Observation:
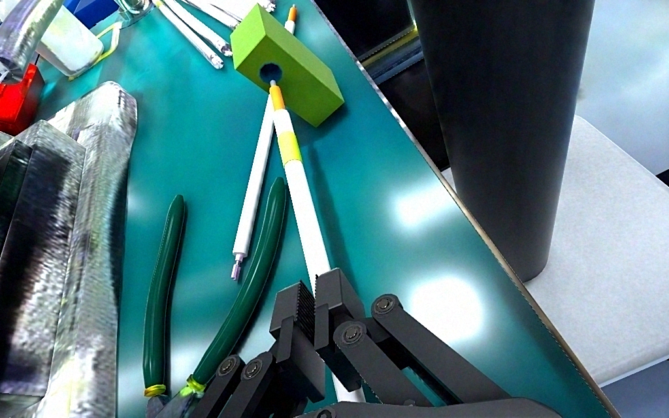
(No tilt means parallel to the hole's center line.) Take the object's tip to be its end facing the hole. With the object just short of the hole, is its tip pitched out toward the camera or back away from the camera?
Out toward the camera
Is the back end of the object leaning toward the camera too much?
No
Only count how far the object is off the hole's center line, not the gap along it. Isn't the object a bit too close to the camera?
No
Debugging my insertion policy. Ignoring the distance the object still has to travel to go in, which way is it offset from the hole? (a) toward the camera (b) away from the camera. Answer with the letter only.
b
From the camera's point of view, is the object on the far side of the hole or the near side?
The far side
